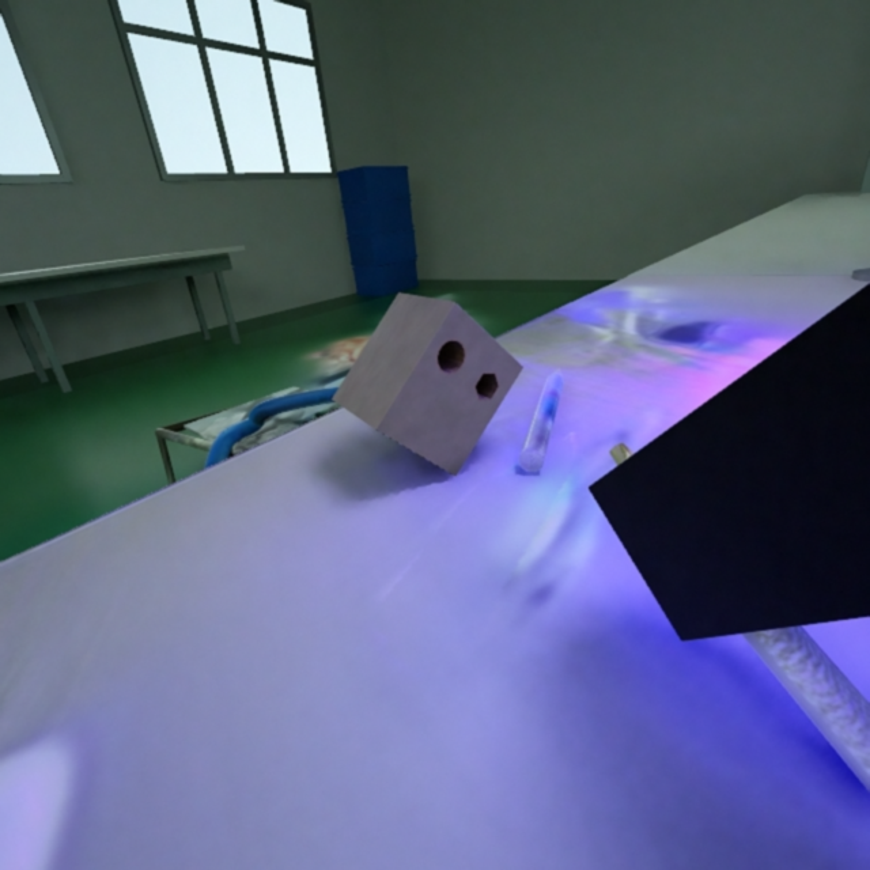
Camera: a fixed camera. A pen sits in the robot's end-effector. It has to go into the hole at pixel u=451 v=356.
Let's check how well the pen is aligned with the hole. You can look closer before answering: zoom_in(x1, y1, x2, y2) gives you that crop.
zoom_in(350, 260, 640, 550)
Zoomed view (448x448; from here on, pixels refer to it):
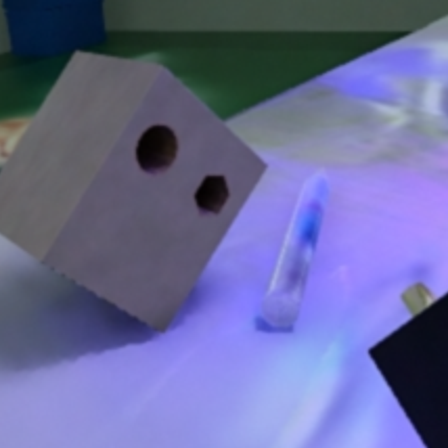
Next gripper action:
Tilt the pen's rear end 29° toward the top of the picture and 16° to the near side, pivoting on its leading end. Shift the pen 7 mm toward the top of the picture and 2 mm to the far side. Then guide it straight in.
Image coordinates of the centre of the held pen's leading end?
(408, 286)
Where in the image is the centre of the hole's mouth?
(157, 149)
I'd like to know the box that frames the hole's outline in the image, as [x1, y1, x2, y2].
[136, 125, 177, 174]
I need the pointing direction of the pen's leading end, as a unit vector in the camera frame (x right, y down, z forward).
[-0.48, -0.76, 0.44]
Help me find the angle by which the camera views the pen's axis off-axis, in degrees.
77°
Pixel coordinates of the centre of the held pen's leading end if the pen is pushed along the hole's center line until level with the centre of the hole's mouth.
(137, 179)
